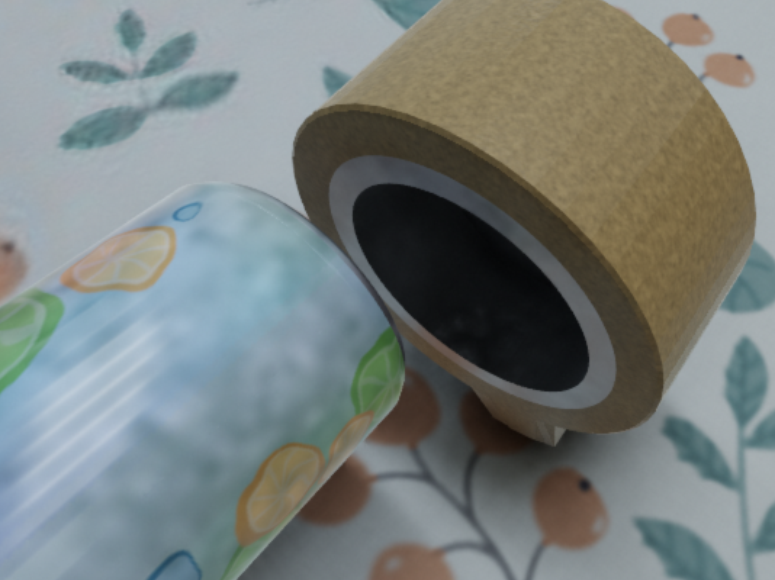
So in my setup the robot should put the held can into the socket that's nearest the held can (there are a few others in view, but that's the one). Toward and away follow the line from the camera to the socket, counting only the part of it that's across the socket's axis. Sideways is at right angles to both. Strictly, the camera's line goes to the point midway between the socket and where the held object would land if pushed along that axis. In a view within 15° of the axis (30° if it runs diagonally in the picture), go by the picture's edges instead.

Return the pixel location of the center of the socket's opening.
(467, 298)

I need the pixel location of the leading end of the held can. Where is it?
(306, 293)

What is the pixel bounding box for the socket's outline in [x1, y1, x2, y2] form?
[352, 183, 588, 391]

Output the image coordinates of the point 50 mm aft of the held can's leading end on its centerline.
(85, 483)

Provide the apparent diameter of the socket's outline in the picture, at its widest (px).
290 px

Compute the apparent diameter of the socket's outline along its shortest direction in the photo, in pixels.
122 px

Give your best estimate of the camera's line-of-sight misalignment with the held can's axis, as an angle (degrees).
66°

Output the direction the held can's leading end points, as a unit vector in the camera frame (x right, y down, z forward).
[0.52, -0.67, 0.54]

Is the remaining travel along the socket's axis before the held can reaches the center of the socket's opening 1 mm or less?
No

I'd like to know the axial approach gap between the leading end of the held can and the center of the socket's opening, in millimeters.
17.2 mm

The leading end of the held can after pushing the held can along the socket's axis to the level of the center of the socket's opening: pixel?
(362, 235)

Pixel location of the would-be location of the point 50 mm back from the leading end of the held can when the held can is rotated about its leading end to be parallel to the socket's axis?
(105, 499)

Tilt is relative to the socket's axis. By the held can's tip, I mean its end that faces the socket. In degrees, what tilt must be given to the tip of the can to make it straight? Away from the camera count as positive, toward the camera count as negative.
-7°

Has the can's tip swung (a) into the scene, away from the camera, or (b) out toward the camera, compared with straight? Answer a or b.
a

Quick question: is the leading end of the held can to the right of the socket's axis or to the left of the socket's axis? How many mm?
Left, 24.0 mm

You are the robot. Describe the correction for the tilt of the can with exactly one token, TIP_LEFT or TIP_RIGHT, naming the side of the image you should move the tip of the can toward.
TIP_LEFT

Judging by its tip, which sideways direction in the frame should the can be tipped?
Left
